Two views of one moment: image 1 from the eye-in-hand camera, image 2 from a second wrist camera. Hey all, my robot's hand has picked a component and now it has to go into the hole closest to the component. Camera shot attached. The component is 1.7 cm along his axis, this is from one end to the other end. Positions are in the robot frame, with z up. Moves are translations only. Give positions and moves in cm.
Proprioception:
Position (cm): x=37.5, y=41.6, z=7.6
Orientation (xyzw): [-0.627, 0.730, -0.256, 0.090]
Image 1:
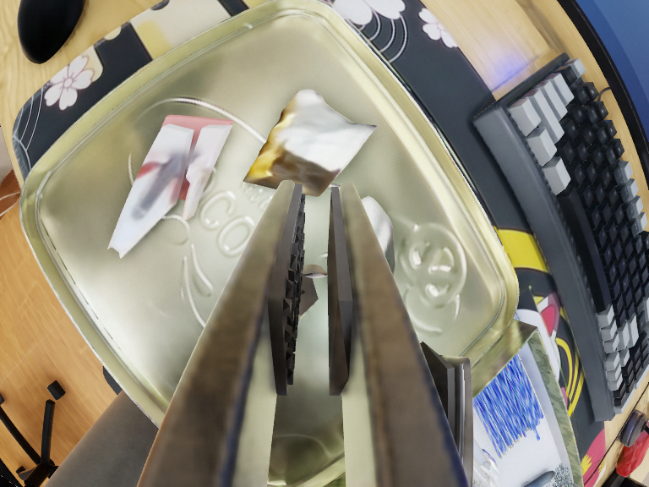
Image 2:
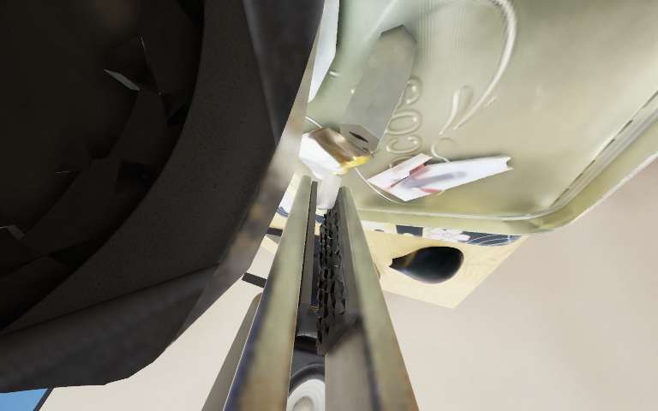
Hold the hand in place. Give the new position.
x=37.5, y=41.6, z=7.6
